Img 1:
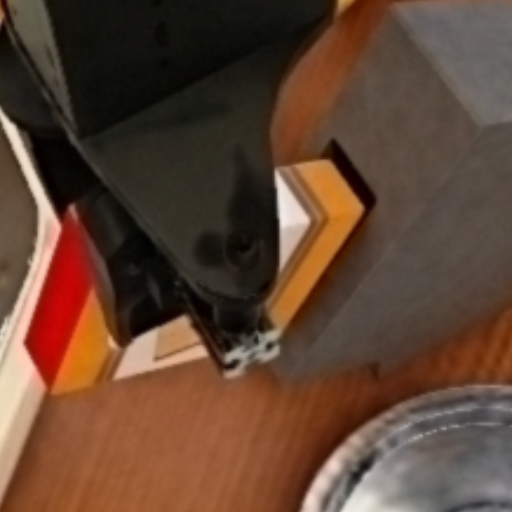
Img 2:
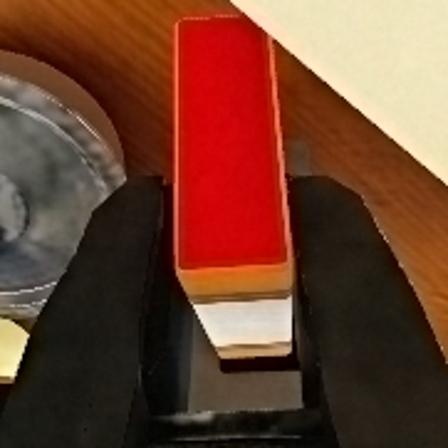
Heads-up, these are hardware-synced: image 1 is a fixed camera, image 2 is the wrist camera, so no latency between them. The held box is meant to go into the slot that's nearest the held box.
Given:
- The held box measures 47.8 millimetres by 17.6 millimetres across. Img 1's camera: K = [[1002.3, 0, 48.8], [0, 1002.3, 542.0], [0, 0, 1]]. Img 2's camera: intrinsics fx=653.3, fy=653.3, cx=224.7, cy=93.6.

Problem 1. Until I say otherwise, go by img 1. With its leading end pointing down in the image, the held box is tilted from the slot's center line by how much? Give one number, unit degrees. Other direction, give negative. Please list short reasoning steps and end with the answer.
Leading end at (305, 253)
50 mm back along its center line: (141, 289)
If it were straight, that would be at (142, 288)
The difference has a component of 0.7 px down in the image
At about 4.31 px/mm, that's 0.7 / 4.31 = 0.2 mm
Its rear end leans asin(0.2 / 50) = 0° that way
Final answer: 0
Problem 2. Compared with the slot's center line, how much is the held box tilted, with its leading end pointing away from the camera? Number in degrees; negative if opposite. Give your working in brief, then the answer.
If it were straight, the held box would be seen about 49° from end-on
It's seen about 50° from end-on
Its rear end leans 50 - 49 = 1° farther from the camera, so its leading end points closer to the camera
Final answer: -1
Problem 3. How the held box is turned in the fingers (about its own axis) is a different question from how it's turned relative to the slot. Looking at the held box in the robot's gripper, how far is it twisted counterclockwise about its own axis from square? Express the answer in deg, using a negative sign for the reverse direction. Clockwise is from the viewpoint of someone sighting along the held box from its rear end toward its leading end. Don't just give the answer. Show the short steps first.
Across its leading end, its midline runs from (288, 228) to (322, 279)
Square in the fingers, that would run from (288, 227) to (322, 279)
So it's rolled about 1° counterclockwise
Final answer: 1
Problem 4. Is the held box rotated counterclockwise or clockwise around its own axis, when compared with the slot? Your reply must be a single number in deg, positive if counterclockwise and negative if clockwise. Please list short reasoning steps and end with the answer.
Across its leading end, its midline runs from (288, 228) to (322, 279)
Matched to the slot, that would run from (288, 227) to (322, 279)
So it's rolled about 1° counterclockwise
Final answer: 1
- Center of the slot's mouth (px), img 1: (304, 243)
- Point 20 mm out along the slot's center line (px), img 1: (242, 256)
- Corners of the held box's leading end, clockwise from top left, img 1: (331, 156), (369, 209), (282, 338), (251, 289)
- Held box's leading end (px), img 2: (249, 259)
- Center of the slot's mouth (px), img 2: (257, 265)
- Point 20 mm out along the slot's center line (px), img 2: (253, 241)
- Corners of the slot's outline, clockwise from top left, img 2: (216, 176), (290, 172), (306, 370), (219, 373)
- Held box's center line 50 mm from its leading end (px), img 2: (236, 182)
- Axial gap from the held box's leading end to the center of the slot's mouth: 0.4 mm
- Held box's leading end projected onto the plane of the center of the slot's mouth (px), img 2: (249, 260)
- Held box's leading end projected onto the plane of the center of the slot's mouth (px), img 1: (306, 253)
